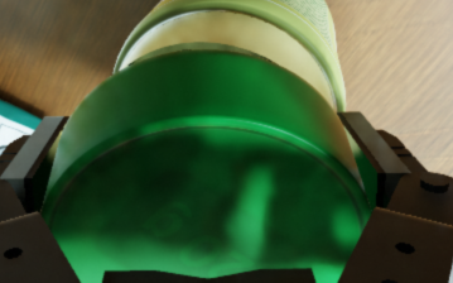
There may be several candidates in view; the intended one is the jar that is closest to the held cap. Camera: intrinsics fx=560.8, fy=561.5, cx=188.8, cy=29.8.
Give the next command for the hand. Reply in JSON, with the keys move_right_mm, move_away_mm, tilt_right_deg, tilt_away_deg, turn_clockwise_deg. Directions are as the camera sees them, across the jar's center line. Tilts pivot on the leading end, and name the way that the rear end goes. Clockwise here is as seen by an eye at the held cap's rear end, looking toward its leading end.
{"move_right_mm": 0.0, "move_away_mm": 0.3, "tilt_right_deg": -12, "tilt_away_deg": -2, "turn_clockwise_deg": 0}
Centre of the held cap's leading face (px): [203, 177]
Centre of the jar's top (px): [209, 155]
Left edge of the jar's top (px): [92, 119]
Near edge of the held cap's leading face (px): [240, 52]
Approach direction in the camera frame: [0.20, -0.37, 0.91]
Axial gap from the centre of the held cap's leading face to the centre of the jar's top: 9.3 mm
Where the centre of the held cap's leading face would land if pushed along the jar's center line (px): [209, 154]
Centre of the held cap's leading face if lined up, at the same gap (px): [203, 178]
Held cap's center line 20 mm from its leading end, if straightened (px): [185, 238]
